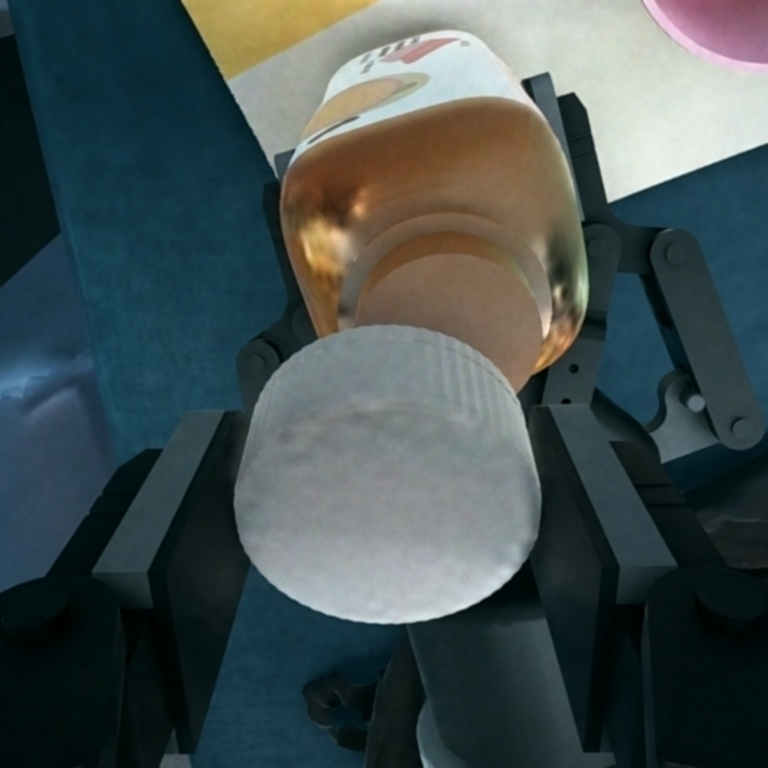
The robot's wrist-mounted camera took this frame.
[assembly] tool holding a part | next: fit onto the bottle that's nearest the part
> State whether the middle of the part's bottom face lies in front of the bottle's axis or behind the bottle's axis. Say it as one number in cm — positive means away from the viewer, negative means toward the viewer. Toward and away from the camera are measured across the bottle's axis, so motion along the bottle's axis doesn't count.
+0.21
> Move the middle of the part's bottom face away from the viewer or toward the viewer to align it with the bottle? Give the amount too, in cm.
0.21 cm toward
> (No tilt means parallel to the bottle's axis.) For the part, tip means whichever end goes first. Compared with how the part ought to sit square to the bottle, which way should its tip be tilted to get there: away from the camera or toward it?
Away from the camera
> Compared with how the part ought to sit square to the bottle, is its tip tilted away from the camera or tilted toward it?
Toward it
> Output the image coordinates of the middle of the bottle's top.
(446, 343)
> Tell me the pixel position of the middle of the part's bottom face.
(388, 442)
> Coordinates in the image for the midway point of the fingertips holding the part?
(387, 492)
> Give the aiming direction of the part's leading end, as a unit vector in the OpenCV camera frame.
[0.01, -0.56, 0.83]
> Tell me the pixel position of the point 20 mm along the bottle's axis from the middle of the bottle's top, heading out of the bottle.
(454, 406)
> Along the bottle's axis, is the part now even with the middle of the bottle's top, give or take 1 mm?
No
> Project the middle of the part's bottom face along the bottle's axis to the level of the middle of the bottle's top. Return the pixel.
(388, 358)
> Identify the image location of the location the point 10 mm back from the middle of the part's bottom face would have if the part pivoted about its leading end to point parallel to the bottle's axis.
(387, 485)
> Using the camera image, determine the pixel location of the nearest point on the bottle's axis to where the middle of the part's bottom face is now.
(457, 425)
